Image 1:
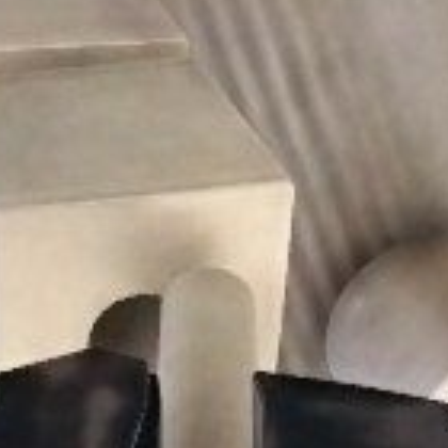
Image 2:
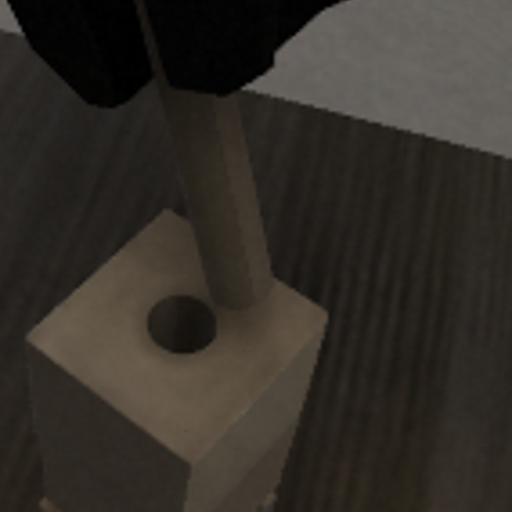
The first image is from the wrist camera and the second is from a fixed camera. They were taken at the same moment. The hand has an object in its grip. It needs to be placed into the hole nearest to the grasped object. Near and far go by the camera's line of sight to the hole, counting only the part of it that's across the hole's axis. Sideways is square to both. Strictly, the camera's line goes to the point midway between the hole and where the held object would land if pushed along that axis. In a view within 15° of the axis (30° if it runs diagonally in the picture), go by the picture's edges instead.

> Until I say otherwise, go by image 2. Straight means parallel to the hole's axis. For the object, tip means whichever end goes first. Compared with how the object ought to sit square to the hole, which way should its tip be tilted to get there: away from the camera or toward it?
Away from the camera
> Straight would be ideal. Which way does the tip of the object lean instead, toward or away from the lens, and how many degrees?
Toward the lens, 11.3°
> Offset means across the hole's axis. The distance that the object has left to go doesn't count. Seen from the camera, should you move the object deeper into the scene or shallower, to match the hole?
Shallower
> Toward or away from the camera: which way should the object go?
Toward the camera
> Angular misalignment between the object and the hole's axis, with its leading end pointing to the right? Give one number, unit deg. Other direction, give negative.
+16.5
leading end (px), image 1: (209, 307)
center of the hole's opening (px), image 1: (137, 338)
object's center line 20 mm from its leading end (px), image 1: (208, 430)
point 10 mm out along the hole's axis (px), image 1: (172, 397)
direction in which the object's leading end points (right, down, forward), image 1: [0.02, -0.53, 0.85]
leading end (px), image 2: (241, 288)
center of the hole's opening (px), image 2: (182, 323)
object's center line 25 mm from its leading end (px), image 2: (204, 128)
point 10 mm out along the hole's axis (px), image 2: (187, 278)
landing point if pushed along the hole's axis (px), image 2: (236, 313)
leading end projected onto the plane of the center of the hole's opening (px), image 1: (188, 276)
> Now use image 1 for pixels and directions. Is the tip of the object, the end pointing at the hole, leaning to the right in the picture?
Yes
